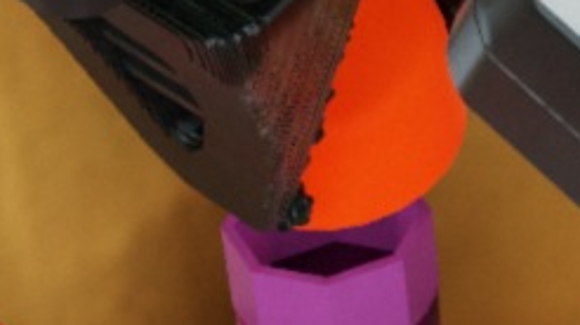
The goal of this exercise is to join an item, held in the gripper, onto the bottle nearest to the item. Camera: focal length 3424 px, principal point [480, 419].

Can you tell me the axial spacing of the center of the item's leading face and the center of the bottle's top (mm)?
12.9 mm

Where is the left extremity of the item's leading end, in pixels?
[210, 152]

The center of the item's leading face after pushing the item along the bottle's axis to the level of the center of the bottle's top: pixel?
[348, 214]

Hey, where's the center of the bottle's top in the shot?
[326, 218]

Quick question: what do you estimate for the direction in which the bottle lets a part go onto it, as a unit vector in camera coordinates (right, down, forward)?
[0.07, 0.74, 0.66]

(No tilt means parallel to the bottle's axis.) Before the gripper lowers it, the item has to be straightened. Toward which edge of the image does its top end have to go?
Right

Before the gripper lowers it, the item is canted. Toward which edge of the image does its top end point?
Left

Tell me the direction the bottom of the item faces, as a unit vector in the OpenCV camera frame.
[0.15, 0.58, 0.80]

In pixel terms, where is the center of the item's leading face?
[337, 127]

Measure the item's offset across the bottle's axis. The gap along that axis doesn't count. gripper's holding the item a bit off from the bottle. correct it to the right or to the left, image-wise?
to the left

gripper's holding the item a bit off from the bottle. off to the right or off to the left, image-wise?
to the right

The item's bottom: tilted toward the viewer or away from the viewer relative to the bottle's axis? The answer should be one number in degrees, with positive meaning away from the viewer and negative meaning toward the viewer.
12

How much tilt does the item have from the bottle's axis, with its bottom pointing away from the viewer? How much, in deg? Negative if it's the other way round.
12

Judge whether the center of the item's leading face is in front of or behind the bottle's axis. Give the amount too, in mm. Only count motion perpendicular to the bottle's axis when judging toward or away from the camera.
Behind, 0.2 mm

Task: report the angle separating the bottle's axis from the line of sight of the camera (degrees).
52°
